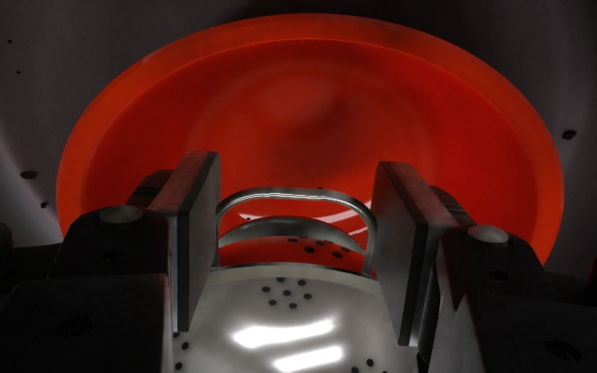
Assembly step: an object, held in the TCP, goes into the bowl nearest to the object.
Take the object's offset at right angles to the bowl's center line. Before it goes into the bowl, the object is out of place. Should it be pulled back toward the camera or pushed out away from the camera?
Pulled back
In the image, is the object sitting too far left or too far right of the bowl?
Left
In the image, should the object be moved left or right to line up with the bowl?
Right
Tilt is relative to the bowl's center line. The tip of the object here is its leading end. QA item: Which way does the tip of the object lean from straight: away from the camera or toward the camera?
The tip leans 2° away from the camera.
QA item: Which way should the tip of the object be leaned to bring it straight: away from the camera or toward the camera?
The tip should be leaned 2° toward the camera.
